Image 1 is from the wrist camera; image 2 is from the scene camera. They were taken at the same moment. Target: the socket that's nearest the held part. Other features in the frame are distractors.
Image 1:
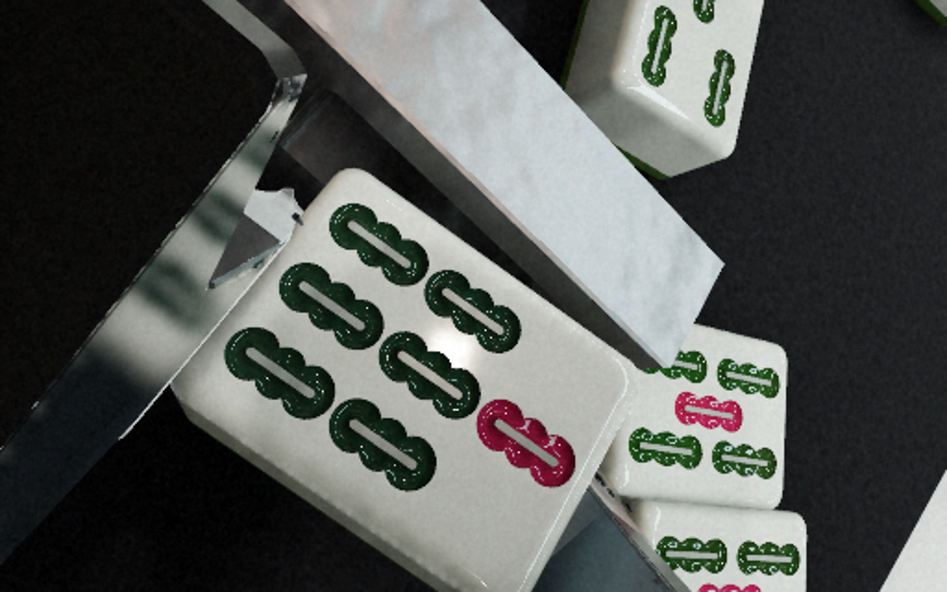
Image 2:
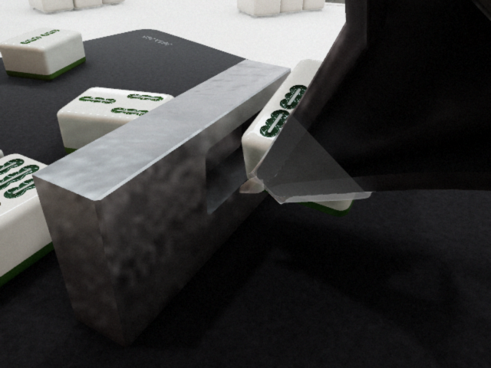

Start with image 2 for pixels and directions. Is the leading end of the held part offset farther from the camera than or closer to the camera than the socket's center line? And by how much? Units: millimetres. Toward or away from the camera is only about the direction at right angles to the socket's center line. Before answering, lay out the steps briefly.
Image 2: leading end at [274, 119], socket at [244, 153]
Image 1: leading end at [479, 290], socket at [421, 228]
Let g be the gap along the axis, d the offset away from image 2's camera, and s the offset downward in image 2
s ≈ -13.3 mm
In image 2 it looks 6.0 mm out along the axis: 0.91 g + 0.42 d + 0.02 s = 6.0
In image 1 it looks 10.8 mm across the axis (right is positive): 0.73 d - 0.68 s = 10.8
Solving: g = 5.8 mm, d = 2.4 mm
So: 2.4 mm farther
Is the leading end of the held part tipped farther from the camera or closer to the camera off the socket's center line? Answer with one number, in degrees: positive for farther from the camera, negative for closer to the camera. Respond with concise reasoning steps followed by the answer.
If it were straight, the held part would be seen about 68° from end-on
It's seen about 68° from end-on
Its tail end leans 68 - 68 = 0°
So: 0
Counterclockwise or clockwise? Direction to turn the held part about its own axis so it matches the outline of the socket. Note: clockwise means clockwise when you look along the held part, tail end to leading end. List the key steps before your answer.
Across its leading end, its midline runs from [271, 92] to [275, 143]
Matched to the socket, that would run from [276, 88] to [271, 148]
So it's rolled about 16° counterclockwise
So: Clockwise
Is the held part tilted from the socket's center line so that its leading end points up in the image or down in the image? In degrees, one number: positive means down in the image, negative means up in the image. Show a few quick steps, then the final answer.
Leading end at [274, 119]
10 mm back along its center line: [302, 127]
If it were straight, that would be at [302, 126]
The difference has a component of 0.3 px down in the image
At about 3.17 px/mm, that's 0.3 / 3.17 = 0.1 mm
Its tail end leans asin(0.1 / 10) = 1° that way, so its leading end points up in the image
So: -1
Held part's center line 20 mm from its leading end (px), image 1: [393, 416]
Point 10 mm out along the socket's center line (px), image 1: [381, 281]
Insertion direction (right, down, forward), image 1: [0.51, -0.76, 0.40]
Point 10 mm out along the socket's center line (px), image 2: [271, 161]
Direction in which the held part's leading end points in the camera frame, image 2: [-0.87, -0.30, 0.39]
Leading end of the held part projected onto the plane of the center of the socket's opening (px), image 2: [258, 115]
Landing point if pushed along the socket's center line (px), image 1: [502, 256]
